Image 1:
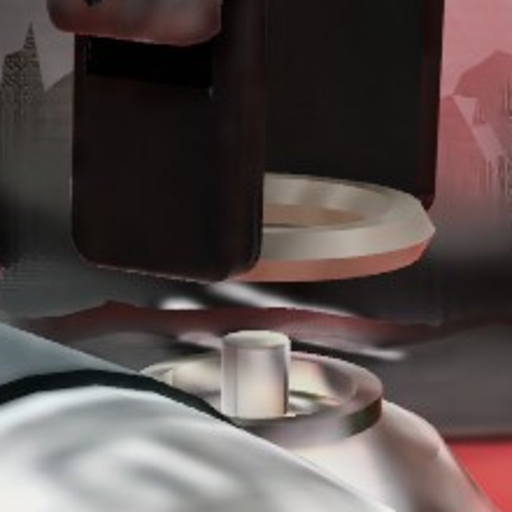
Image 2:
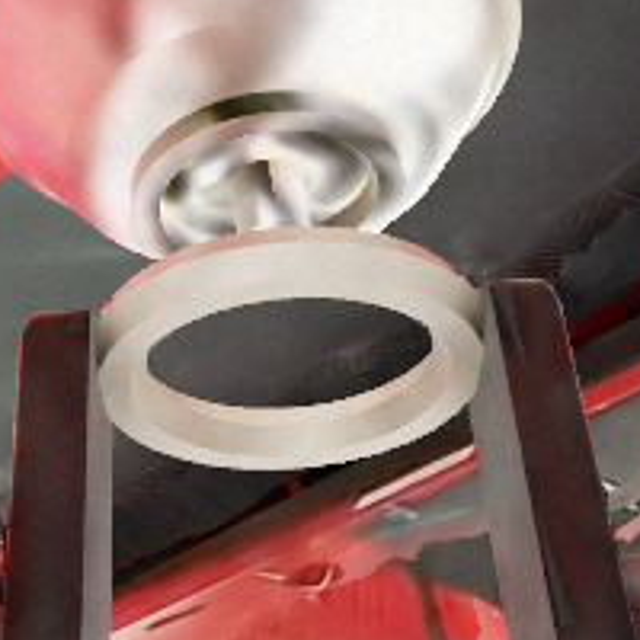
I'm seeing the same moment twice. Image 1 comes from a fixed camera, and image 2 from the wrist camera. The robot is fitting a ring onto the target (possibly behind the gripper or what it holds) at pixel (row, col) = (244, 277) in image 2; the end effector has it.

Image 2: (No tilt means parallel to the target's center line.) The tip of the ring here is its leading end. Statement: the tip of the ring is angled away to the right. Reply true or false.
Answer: true
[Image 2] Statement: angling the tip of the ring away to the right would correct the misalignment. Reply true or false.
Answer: false
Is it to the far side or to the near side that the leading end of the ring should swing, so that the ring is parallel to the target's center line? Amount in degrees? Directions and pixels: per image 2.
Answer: 1° to the far side
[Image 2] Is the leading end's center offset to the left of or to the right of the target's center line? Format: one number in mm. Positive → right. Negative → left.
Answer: -0.4
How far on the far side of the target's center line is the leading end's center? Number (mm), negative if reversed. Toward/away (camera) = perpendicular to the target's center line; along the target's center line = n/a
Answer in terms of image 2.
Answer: 0.1
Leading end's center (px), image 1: (257, 248)
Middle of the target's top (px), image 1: (255, 340)
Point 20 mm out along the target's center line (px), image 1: (256, 175)
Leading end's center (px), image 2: (287, 334)
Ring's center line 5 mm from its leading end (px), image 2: (291, 378)
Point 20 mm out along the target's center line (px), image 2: (305, 412)
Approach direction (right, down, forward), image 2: [-0.13, -0.74, 0.66]
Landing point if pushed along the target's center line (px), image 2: (273, 245)
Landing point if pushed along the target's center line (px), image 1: (256, 339)
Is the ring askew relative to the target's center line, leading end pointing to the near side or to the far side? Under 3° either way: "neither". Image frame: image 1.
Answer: Near side
